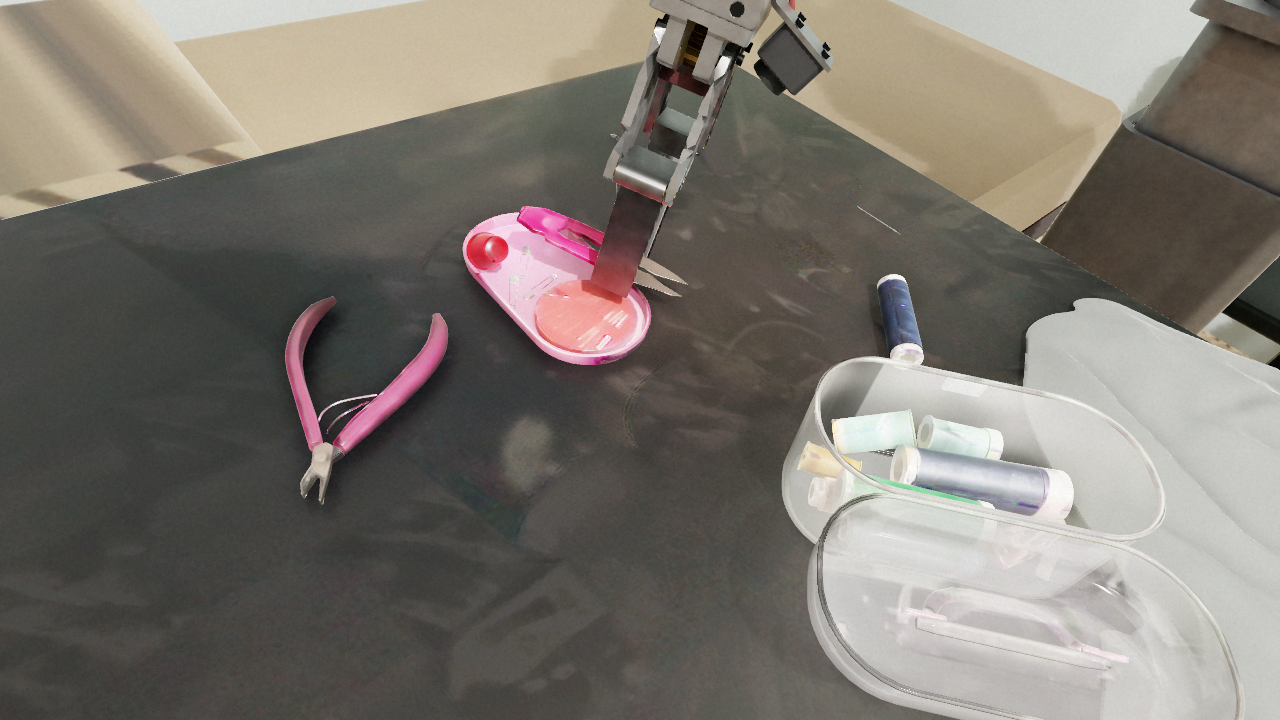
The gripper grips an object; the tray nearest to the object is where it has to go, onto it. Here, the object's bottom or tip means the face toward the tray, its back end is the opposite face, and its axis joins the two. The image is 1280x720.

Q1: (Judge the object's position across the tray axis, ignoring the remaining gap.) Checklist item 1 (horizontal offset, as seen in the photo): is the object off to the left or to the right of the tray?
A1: Right
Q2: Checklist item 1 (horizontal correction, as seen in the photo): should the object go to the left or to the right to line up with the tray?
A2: Left
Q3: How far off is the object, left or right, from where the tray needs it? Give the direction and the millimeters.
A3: 25 mm right
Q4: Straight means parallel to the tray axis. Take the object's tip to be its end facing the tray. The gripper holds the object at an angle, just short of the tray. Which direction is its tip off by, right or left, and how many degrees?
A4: Left, 11 degrees
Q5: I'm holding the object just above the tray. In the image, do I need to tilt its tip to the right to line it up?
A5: Yes
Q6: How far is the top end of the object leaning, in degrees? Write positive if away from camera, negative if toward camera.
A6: -7°
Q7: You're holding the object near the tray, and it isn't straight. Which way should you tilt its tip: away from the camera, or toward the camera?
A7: toward
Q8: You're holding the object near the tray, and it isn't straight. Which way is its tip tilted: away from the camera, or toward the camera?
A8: away
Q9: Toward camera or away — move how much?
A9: 9 mm toward the camera.
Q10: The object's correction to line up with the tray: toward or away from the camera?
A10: Toward
